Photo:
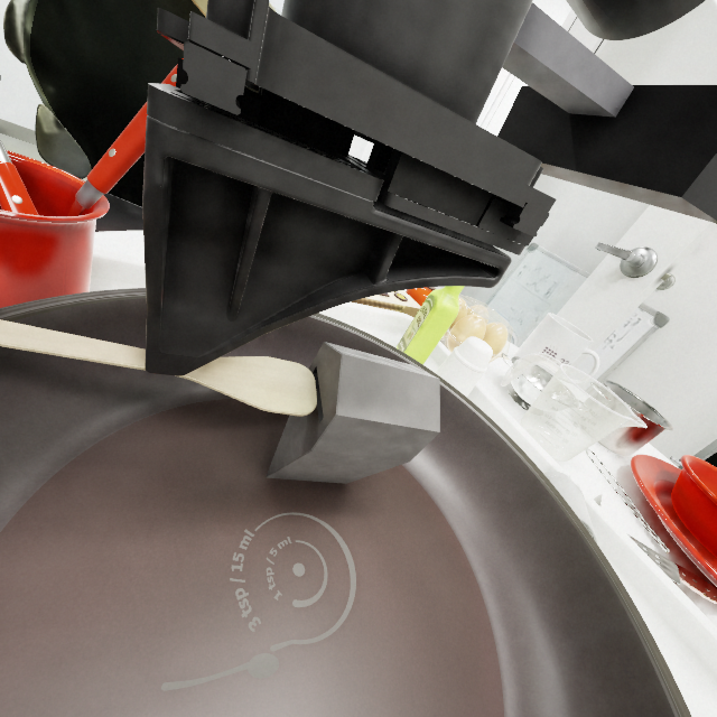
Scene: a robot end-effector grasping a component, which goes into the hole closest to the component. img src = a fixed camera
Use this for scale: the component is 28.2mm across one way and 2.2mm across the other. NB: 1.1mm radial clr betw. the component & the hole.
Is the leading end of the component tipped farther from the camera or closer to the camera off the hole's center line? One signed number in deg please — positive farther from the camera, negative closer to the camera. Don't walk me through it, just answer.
0
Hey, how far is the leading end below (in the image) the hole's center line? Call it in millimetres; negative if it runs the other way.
-1
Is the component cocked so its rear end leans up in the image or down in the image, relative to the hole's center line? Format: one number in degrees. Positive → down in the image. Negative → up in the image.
1
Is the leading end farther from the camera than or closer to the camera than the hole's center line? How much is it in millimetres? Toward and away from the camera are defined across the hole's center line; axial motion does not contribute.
1 mm farther
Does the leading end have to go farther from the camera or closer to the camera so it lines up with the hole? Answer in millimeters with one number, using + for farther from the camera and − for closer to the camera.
-1
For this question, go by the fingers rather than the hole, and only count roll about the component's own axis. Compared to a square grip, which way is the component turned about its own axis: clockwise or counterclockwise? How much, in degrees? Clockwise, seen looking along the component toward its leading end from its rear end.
12° clockwise
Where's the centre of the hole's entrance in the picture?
[317, 393]
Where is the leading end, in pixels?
[315, 391]
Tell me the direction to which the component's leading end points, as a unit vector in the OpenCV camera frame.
[0.87, 0.21, 0.44]
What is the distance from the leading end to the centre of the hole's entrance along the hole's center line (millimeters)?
1
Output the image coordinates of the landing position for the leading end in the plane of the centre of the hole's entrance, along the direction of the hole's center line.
[317, 391]
